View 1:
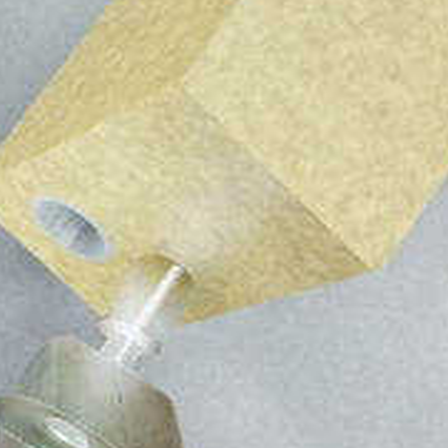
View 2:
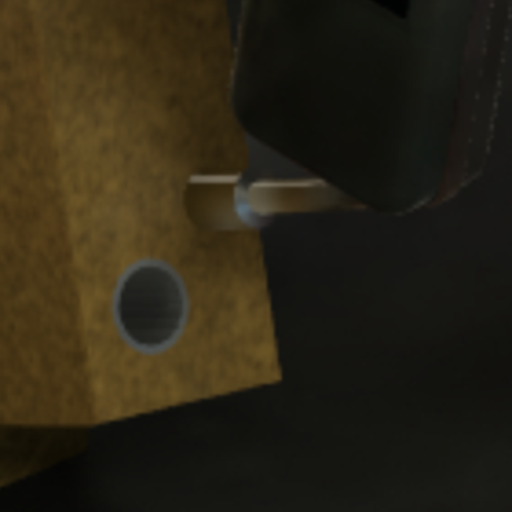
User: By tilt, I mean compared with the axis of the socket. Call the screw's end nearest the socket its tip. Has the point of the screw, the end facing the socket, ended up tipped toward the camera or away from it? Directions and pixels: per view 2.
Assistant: Toward the camera
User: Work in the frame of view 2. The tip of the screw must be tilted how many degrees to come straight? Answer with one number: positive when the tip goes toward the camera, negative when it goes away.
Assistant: -4°
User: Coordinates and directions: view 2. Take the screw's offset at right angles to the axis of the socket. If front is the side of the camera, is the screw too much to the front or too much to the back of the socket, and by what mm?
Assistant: Too much to the back, 6 mm.
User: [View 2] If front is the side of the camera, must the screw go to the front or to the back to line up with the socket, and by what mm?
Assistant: To the front, 6 mm.
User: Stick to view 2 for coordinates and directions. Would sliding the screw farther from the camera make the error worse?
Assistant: Yes
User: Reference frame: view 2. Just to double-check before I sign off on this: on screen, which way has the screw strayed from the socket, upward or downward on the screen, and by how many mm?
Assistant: Upward, 9 mm
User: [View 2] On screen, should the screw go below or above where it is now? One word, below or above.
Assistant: below
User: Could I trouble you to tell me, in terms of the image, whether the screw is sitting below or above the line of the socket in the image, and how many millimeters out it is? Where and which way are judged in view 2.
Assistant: Above, 9 mm
